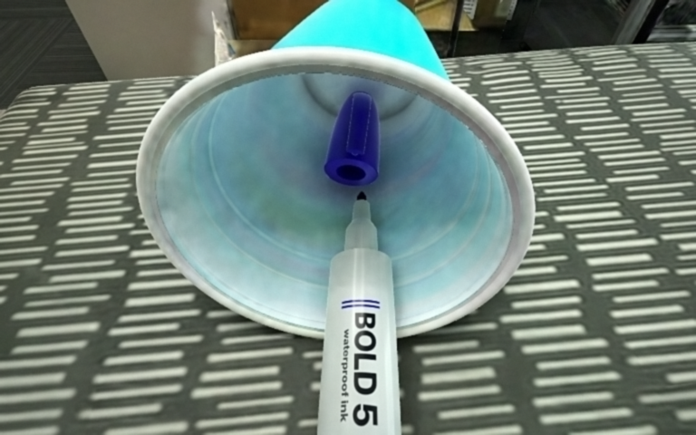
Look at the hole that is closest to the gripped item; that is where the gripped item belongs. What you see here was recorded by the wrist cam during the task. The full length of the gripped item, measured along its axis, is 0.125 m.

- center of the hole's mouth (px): (351, 172)
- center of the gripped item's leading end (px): (361, 191)
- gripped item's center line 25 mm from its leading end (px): (361, 234)
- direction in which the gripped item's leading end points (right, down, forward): [0.03, -0.67, 0.74]
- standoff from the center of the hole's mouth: 7.4 mm
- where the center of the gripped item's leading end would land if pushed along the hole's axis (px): (363, 178)
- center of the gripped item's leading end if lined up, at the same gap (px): (349, 185)
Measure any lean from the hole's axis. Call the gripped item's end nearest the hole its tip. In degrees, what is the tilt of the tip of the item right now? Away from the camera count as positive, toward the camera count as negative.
+10.3°
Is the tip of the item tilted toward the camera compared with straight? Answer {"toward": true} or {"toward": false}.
{"toward": false}
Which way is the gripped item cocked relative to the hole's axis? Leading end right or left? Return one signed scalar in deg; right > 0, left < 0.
-3.3
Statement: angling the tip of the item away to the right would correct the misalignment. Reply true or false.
true
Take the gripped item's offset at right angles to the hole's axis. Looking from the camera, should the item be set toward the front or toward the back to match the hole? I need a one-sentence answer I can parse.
It should be set toward the front.
